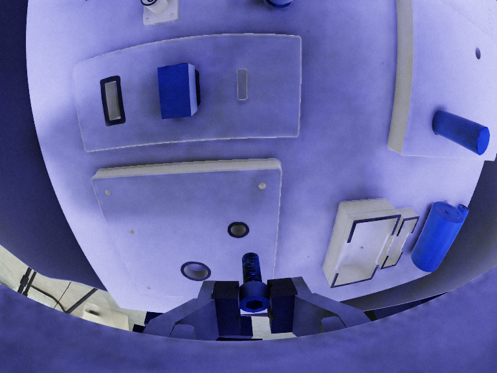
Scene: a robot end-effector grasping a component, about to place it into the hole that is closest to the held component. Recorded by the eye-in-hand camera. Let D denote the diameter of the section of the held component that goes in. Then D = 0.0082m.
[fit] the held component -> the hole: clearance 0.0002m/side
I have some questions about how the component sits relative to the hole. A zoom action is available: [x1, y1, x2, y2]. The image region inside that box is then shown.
[180, 200, 310, 330]
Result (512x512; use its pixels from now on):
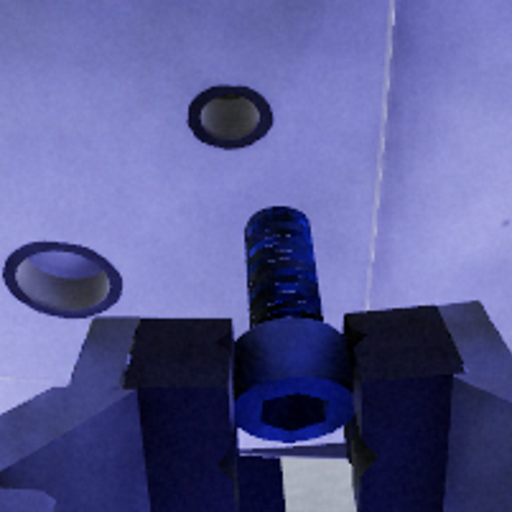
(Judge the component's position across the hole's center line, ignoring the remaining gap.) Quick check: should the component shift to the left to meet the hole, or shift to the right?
It should shift to the left.
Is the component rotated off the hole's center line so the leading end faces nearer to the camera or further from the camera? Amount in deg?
Further, 2°
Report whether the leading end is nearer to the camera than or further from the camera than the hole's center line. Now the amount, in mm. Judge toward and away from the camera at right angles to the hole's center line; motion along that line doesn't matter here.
Nearer, 3.4 mm
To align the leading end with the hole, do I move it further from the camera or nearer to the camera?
Further
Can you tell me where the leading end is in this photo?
[277, 226]
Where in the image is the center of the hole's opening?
[229, 118]
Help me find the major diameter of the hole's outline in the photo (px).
59 px
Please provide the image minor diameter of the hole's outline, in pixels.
45 px
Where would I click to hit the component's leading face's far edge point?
[278, 249]
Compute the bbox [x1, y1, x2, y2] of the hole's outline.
[200, 95, 259, 140]
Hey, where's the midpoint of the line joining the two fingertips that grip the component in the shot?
[288, 364]
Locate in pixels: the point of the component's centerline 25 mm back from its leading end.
[290, 389]
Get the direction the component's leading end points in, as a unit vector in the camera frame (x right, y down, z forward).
[-0.05, -0.43, 0.90]
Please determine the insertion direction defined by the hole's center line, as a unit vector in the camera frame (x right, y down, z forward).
[-0.06, -0.47, 0.88]
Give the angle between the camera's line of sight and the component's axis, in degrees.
44°
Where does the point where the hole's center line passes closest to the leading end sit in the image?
[235, 247]
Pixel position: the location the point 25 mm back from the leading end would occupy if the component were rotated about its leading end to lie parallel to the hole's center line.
[294, 394]
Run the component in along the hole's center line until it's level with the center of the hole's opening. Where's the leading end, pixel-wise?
[264, 98]
